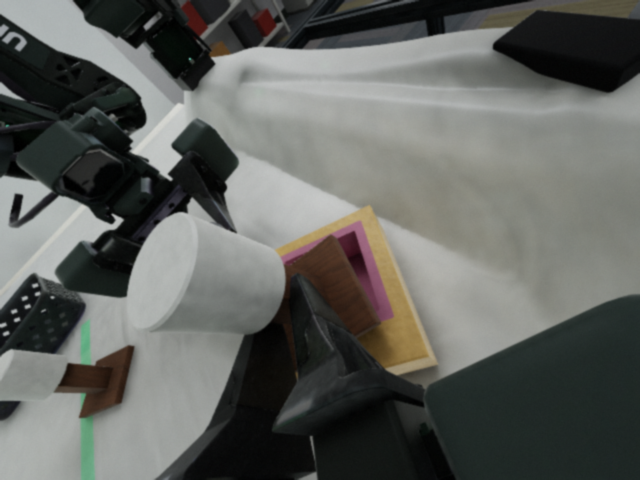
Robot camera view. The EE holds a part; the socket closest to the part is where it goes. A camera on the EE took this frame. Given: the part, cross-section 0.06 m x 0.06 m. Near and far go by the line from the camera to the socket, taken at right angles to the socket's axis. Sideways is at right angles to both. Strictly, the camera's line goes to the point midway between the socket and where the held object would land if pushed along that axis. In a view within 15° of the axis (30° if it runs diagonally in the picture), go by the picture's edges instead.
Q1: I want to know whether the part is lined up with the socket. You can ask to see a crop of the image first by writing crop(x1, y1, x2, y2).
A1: crop(90, 90, 480, 480)
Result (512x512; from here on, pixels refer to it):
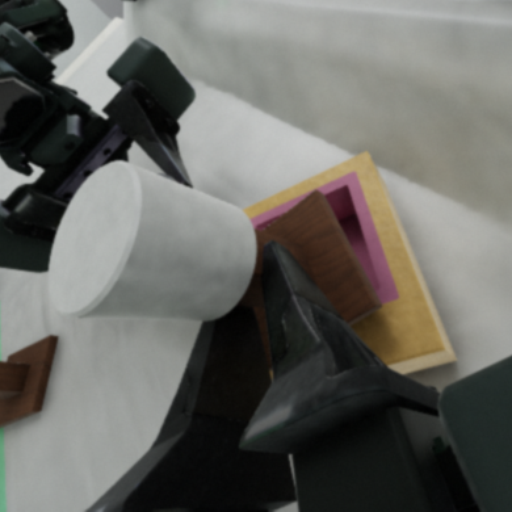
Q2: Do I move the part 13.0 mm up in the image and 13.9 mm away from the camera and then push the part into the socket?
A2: No. Swing the part's tail end 10.8° up in the image, pivoting on its leading end. Twist it 9.4° clockwise, as seen from its tail end. Then make that move, and slide it straight in.
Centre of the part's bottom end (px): (299, 278)
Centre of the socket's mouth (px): (308, 252)
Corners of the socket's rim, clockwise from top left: (256, 225), (347, 184), (380, 288), (265, 327)
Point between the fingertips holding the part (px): (256, 264)
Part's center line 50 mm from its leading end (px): (222, 261)
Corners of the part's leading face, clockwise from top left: (239, 257), (324, 193), (384, 306), (273, 371)
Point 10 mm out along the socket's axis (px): (300, 245)
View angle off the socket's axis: 34.5°
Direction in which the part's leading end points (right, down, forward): [0.55, 0.31, 0.78]
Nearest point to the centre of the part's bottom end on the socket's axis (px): (296, 242)
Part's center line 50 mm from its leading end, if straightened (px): (235, 237)
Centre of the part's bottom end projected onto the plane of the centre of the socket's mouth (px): (313, 286)
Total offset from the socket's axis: 19.0 mm
